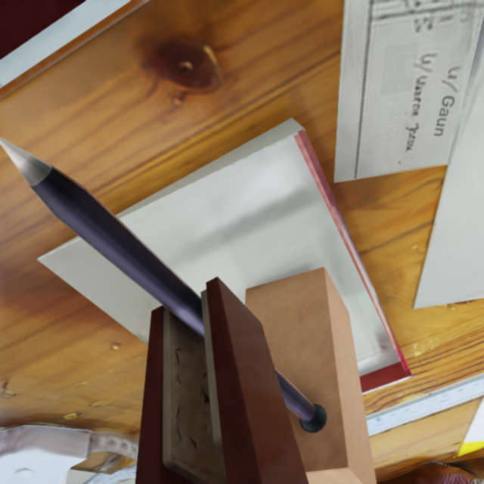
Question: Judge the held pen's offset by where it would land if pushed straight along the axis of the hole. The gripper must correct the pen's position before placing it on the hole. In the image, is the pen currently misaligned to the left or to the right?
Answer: To the left

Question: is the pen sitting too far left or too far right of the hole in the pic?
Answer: too far left

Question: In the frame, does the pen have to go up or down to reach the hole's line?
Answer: It has to go down in the frame.

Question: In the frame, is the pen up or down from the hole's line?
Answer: It's up from the line in the frame.

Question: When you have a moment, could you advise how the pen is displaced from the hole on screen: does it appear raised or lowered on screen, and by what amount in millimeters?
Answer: Raised, 1.9 mm

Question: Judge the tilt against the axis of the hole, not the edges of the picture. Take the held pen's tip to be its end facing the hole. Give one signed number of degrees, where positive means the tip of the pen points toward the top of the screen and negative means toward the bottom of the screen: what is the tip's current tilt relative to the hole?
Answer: 2

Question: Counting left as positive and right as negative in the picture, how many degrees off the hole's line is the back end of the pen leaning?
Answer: 3°
